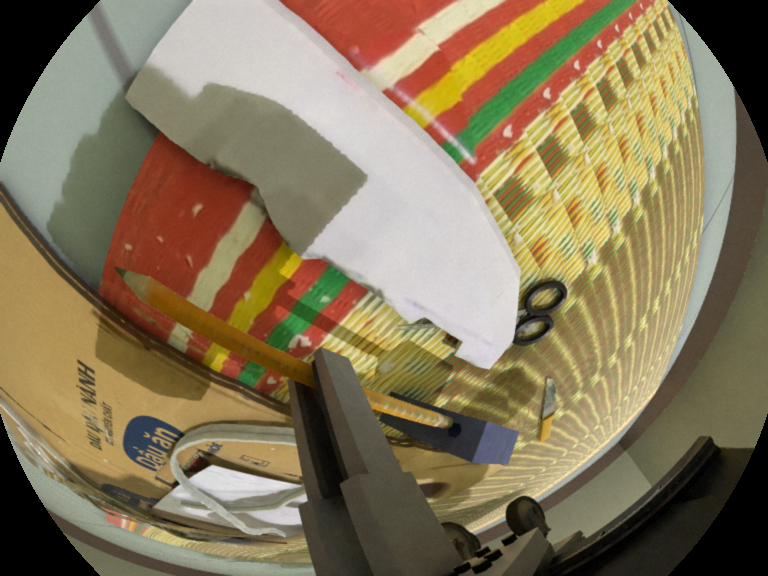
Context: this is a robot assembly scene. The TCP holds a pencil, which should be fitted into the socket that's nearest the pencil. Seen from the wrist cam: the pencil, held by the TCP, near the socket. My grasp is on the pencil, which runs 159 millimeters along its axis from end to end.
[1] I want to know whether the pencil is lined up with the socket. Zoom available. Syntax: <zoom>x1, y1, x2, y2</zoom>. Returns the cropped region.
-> <zoom>400, 380, 500, 480</zoom>
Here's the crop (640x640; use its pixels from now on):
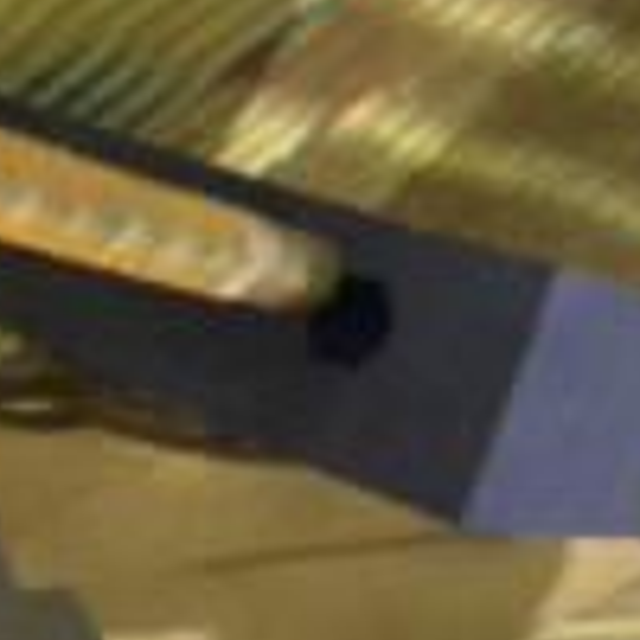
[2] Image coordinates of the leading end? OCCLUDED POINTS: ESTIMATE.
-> (310, 276)
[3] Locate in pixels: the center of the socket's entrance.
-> (348, 321)
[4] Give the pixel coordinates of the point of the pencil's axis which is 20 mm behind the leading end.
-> (168, 236)
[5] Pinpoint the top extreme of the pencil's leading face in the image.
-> (322, 238)
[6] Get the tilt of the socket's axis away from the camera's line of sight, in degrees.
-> 33
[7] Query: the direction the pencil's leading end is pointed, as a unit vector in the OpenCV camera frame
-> [0.70, 0.49, 0.52]
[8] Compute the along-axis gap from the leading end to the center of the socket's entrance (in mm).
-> 3
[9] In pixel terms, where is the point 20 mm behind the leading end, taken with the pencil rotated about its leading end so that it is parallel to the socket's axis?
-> (167, 232)
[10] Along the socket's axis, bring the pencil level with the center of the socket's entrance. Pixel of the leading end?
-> (326, 280)
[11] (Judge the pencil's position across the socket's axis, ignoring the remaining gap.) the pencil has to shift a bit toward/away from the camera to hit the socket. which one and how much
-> toward, 4 mm
